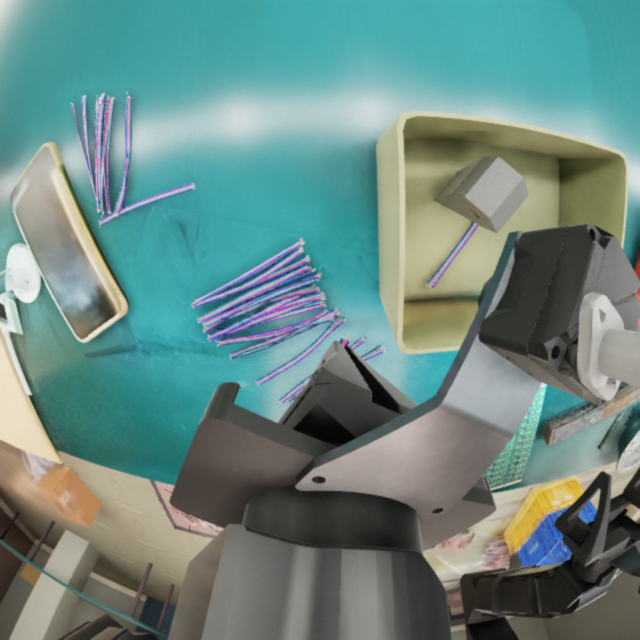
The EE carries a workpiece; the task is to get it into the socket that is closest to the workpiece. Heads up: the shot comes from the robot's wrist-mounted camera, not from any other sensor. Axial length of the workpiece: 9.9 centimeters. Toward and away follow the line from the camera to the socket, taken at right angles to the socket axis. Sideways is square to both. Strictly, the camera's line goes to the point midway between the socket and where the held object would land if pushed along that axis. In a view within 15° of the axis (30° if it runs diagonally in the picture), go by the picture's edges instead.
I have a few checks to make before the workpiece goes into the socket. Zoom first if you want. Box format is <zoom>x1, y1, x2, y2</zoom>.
<zoom>300, 170, 530, 400</zoom>
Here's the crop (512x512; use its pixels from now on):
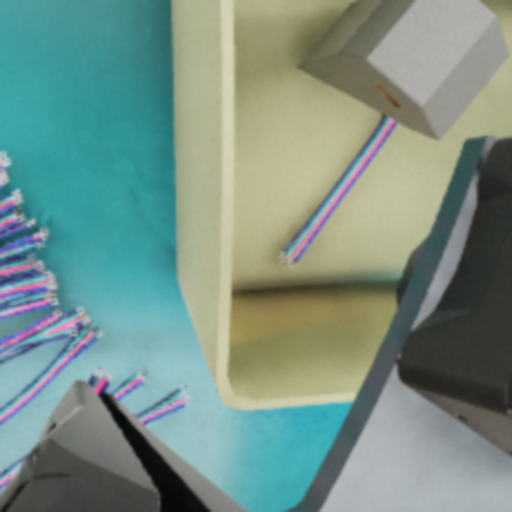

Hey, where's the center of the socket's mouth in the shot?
(388, 96)

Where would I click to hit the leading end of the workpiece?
(105, 371)

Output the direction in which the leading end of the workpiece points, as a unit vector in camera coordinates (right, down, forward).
[0.50, -0.84, -0.21]

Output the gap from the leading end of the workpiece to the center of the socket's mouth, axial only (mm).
94.6

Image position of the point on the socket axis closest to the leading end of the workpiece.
(126, 389)

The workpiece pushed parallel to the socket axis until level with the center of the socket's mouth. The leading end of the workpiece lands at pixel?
(367, 76)

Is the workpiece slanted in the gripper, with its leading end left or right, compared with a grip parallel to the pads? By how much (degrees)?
Unclear from this view: somewhere between 6° left and 27° right. A closer look or another angle would help.

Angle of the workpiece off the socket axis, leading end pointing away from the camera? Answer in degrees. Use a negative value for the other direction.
7

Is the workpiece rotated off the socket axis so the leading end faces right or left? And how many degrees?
10° left

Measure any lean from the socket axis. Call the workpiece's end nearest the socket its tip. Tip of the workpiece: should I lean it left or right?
Right.
